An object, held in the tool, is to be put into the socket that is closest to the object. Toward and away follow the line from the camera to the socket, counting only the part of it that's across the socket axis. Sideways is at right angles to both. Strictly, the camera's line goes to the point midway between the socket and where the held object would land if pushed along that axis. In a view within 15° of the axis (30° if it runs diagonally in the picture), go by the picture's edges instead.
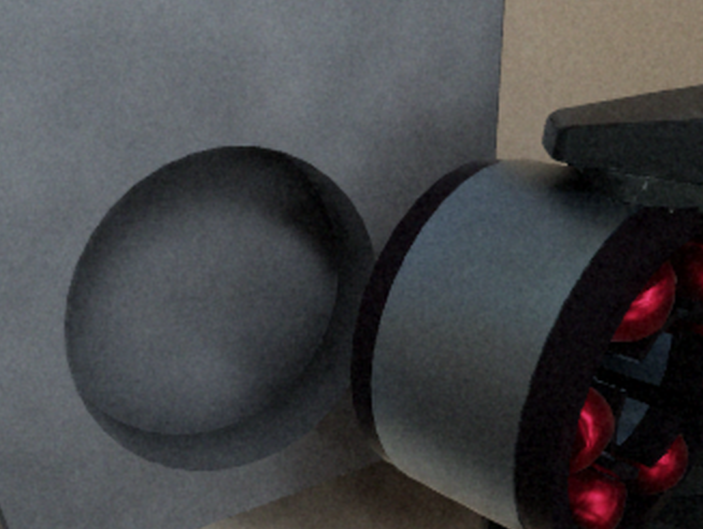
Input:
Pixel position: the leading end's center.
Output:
(462, 324)
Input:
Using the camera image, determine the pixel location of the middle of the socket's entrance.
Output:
(234, 325)
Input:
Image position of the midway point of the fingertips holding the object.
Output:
(528, 353)
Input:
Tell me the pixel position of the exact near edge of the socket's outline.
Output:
(91, 233)
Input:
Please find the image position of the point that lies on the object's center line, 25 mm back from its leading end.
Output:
(674, 397)
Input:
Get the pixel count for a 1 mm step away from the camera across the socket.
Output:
7.3
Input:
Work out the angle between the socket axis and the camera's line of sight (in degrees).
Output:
31°
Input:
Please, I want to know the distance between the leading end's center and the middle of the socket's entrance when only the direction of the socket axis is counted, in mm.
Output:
16.6 mm
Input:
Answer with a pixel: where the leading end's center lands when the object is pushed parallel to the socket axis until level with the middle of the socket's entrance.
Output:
(384, 278)
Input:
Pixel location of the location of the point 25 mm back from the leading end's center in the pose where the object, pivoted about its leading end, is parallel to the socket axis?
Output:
(629, 424)
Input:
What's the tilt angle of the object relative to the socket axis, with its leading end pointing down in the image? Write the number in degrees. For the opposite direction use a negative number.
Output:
11
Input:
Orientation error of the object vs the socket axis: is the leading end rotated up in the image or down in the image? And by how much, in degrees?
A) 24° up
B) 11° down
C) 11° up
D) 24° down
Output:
B
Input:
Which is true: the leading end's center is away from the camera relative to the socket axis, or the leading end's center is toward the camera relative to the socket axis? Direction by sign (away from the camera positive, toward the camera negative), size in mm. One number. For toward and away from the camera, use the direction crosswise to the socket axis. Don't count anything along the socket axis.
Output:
14.4
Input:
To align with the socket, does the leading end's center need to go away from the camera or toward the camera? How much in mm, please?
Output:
Toward, 14.4 mm
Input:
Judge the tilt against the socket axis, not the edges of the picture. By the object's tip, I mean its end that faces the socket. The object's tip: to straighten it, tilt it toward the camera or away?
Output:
Away, by 10°.
